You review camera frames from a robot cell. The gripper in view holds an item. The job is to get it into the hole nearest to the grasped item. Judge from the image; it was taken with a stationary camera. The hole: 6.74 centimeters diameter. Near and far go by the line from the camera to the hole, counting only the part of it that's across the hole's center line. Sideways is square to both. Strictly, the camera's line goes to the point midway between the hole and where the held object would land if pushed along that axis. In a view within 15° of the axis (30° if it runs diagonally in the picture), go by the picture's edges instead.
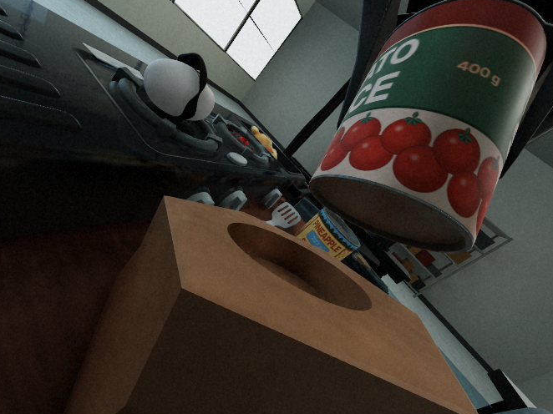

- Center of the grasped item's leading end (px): x=374, y=216
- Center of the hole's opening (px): x=296, y=257
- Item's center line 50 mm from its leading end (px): x=418, y=124
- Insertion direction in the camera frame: [-0.44, 0.90, 0.04]
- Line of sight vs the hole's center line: 77°
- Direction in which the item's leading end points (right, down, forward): [-0.49, 0.86, -0.15]
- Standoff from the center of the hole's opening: 32 mm
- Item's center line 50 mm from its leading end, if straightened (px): x=428, y=112
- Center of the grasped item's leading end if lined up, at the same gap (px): x=328, y=194
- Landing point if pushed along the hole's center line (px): x=342, y=280

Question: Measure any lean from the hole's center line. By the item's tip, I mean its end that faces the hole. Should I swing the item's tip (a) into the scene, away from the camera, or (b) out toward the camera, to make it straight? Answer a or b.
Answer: a
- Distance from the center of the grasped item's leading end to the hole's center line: 22 mm
